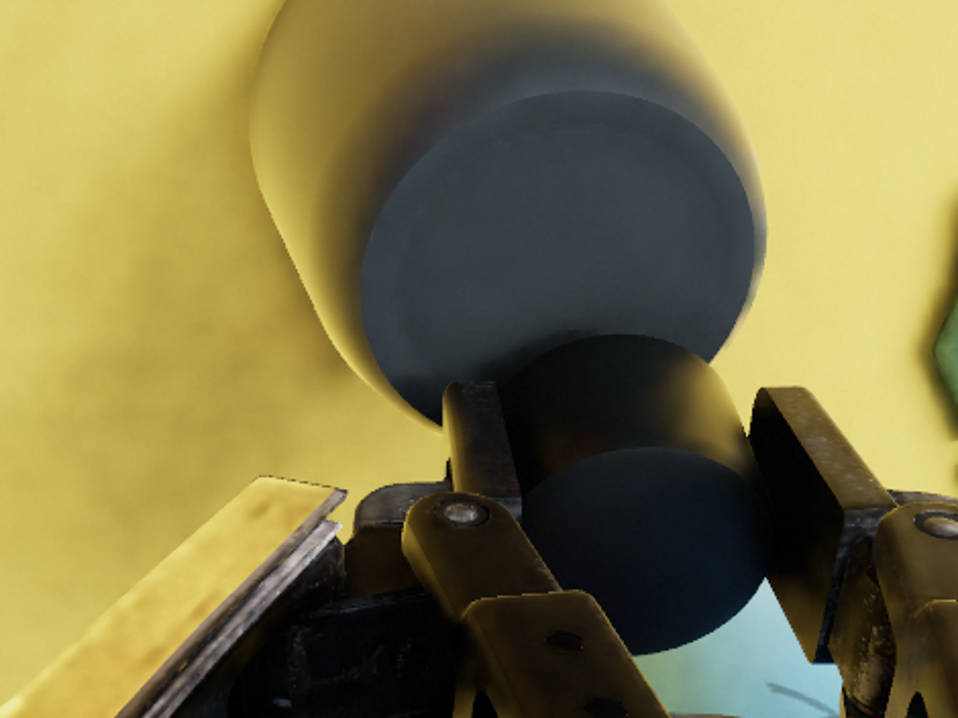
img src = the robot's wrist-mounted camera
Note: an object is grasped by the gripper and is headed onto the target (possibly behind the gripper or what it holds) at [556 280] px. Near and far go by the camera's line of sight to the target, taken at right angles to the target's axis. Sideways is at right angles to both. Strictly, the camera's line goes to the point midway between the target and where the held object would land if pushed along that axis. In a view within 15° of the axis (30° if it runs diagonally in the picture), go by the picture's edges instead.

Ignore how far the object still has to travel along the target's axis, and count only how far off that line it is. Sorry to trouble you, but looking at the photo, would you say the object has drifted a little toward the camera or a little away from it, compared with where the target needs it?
away
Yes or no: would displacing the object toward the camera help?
Yes
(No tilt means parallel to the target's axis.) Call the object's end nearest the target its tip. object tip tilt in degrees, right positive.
7.1
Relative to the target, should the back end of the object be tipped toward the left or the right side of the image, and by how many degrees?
Toward the right side, 7.1 degrees
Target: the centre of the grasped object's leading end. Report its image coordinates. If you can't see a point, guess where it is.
(606, 443)
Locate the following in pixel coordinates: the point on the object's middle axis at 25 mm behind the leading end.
(632, 552)
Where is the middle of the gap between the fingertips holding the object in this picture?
(611, 441)
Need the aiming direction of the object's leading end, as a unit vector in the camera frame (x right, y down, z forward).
[0.04, -0.60, 0.80]
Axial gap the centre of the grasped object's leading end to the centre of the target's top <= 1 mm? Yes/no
no
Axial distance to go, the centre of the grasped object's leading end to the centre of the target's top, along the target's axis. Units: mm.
6 mm
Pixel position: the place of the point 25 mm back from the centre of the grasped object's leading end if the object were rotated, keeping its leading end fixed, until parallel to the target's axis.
(657, 547)
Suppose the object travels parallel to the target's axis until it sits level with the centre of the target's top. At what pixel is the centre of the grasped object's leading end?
(596, 422)
